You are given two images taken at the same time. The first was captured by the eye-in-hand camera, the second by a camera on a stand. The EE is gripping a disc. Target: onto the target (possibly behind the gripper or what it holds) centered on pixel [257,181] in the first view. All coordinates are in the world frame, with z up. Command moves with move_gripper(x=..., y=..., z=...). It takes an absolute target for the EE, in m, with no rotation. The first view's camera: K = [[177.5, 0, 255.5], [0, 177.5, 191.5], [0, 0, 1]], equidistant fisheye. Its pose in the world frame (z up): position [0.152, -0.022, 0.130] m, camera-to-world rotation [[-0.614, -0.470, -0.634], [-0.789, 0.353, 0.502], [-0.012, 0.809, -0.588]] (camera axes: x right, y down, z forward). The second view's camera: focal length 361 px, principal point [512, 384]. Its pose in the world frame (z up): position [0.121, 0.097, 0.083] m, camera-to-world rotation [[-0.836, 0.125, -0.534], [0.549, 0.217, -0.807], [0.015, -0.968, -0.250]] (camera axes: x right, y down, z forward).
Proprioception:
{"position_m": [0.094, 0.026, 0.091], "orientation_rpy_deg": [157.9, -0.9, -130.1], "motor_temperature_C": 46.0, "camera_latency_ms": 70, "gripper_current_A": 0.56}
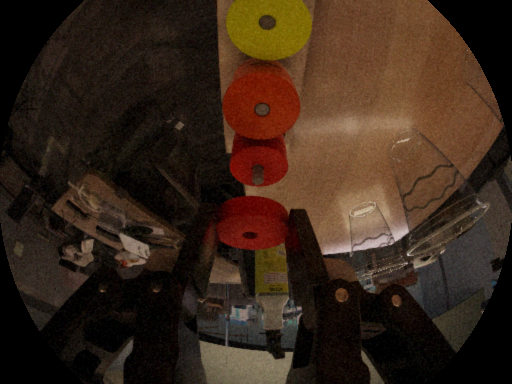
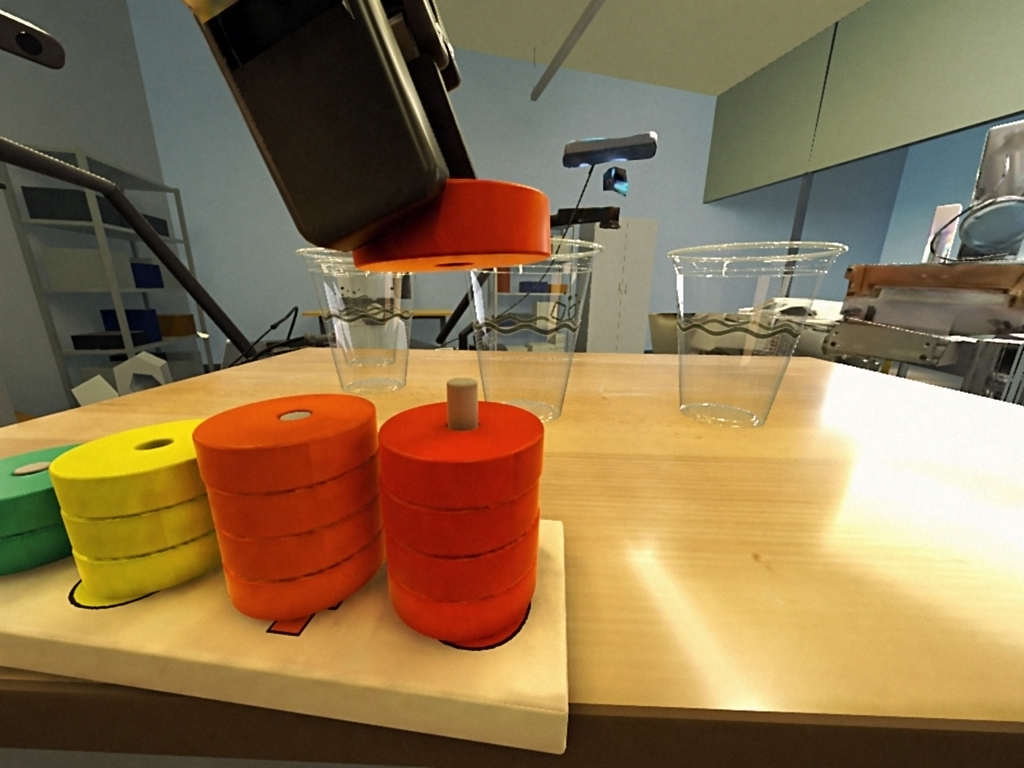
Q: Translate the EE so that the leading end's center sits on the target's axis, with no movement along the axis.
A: move_gripper(x=0.092, y=0.024, z=0.091)
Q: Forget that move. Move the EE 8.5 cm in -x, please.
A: move_gripper(x=0.009, y=0.026, z=0.091)
